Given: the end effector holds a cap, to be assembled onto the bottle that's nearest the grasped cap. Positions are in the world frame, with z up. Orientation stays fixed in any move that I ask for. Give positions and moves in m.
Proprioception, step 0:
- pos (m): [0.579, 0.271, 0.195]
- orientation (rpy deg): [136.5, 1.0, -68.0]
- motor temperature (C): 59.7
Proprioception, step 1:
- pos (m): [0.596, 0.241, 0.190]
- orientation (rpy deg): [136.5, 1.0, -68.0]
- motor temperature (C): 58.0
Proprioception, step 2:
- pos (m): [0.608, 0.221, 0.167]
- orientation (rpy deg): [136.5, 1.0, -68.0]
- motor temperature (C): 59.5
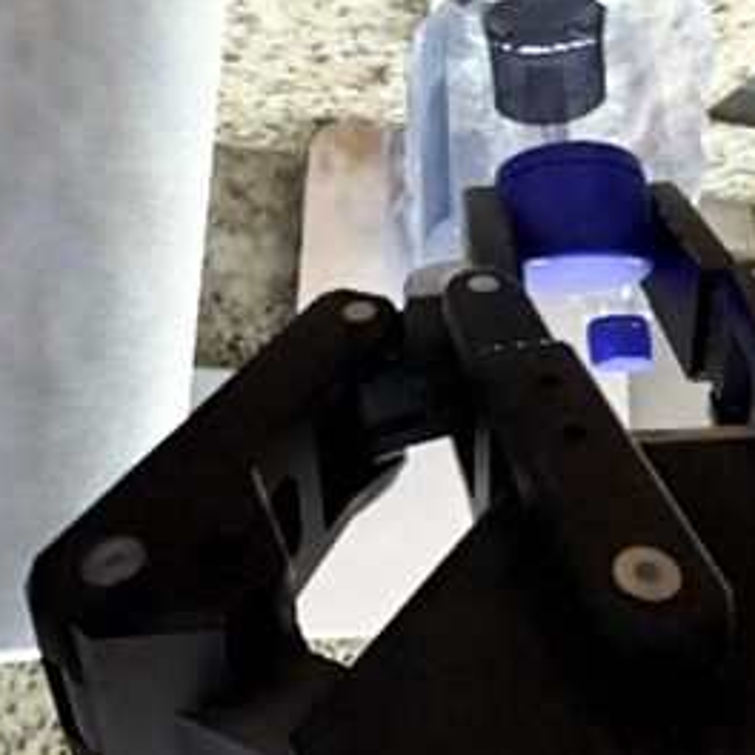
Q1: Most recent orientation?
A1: [136.5, 1.0, -68.0]
